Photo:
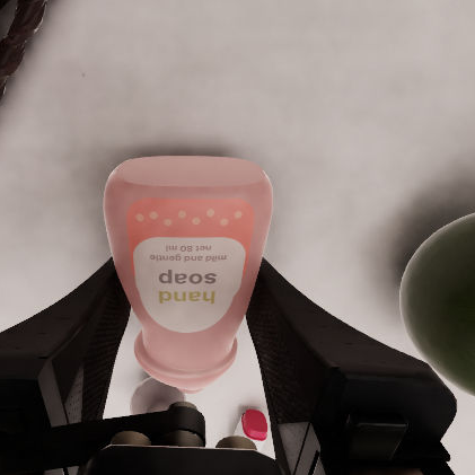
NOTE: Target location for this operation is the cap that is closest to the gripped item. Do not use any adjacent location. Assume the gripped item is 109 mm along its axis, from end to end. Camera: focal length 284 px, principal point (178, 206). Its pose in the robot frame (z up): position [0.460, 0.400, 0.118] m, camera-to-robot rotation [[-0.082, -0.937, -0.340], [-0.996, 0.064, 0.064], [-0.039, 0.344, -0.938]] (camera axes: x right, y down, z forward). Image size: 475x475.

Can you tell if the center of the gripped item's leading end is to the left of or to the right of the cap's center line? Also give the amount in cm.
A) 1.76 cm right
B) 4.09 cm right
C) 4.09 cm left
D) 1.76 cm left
A
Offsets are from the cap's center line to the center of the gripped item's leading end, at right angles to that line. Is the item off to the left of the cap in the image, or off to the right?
It's off to the right.
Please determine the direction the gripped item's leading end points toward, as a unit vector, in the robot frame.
[-0.98, 0.10, -0.15]
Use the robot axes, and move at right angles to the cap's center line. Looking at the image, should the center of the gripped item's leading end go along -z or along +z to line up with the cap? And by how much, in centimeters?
+z, 0.41 cm
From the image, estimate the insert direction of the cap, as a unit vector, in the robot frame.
[-1.00, 0.00, 0.01]
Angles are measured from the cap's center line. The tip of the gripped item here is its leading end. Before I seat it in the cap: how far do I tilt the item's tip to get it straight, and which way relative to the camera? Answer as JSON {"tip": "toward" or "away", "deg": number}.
{"tip": "toward", "deg": 10.2}
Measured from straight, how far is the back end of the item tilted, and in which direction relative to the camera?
10.2°, toward the camera
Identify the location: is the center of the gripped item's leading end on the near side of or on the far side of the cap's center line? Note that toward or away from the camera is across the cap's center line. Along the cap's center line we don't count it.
Far side
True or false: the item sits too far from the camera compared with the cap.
True
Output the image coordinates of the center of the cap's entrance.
(157, 399)
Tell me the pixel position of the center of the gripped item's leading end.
(189, 373)
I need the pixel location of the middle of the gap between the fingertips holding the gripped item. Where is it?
(187, 269)
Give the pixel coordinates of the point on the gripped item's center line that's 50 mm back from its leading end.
(193, 302)
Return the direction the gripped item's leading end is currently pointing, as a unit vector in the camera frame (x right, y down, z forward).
[-0.01, 0.87, 0.48]
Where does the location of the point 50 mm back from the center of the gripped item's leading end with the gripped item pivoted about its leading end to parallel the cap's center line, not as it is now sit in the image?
(182, 289)
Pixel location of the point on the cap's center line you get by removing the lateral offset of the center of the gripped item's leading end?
(155, 382)
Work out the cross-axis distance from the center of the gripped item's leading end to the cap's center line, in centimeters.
1.76 cm
